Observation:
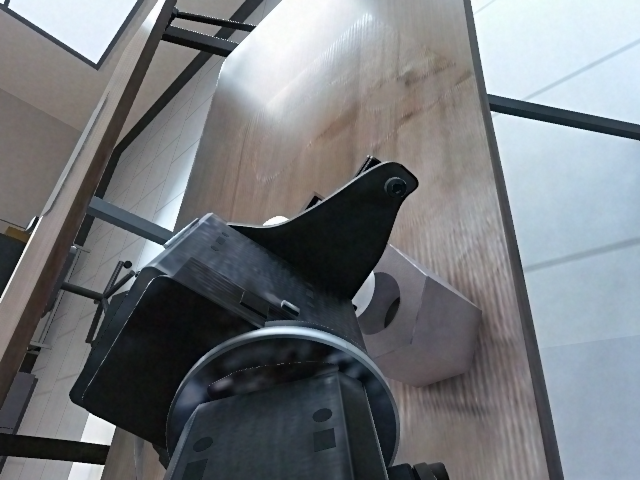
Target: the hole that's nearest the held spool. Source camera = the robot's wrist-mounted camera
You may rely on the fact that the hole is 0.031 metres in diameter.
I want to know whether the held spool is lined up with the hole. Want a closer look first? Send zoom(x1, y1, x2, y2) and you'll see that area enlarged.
zoom(310, 230, 450, 370)
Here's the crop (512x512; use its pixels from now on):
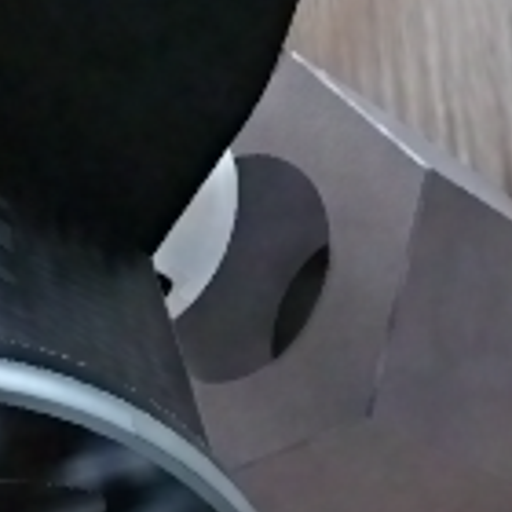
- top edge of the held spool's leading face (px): (196, 113)
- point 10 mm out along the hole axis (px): (181, 240)
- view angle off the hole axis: 43°
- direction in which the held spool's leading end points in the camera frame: [0.71, 0.39, 0.59]

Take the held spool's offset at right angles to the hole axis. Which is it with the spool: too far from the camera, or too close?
Too far from the camera, 2.3 mm.

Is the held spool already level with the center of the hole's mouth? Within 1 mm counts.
no
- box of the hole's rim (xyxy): [141, 154, 329, 383]
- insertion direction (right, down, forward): [0.70, 0.40, 0.59]
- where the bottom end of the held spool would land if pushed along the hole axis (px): (219, 258)
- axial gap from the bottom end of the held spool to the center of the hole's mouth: 15.0 mm
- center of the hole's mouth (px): (231, 265)
